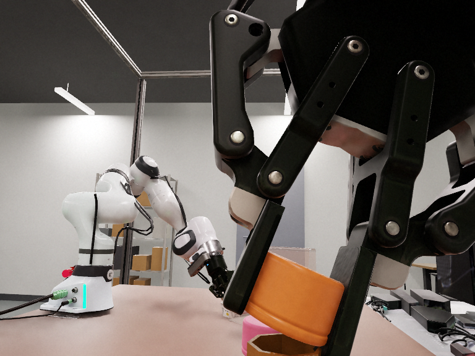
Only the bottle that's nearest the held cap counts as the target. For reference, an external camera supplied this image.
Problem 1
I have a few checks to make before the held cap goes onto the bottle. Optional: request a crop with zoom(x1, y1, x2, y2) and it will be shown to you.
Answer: zoom(200, 196, 360, 356)
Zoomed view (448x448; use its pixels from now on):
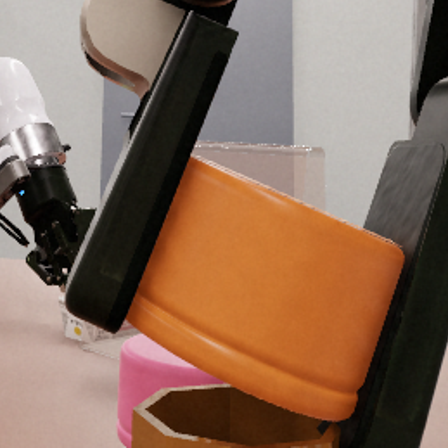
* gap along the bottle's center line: 6 mm
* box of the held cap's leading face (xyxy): [109, 298, 349, 426]
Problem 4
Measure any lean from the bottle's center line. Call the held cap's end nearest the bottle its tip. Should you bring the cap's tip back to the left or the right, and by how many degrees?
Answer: The right, 21.5°
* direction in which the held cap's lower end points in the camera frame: [-0.40, 0.90, -0.16]
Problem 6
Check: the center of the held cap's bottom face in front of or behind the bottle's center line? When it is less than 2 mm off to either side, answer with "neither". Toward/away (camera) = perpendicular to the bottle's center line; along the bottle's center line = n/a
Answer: neither
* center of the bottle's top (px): x=239, y=413
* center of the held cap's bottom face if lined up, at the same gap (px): x=240, y=357
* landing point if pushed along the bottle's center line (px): x=225, y=413
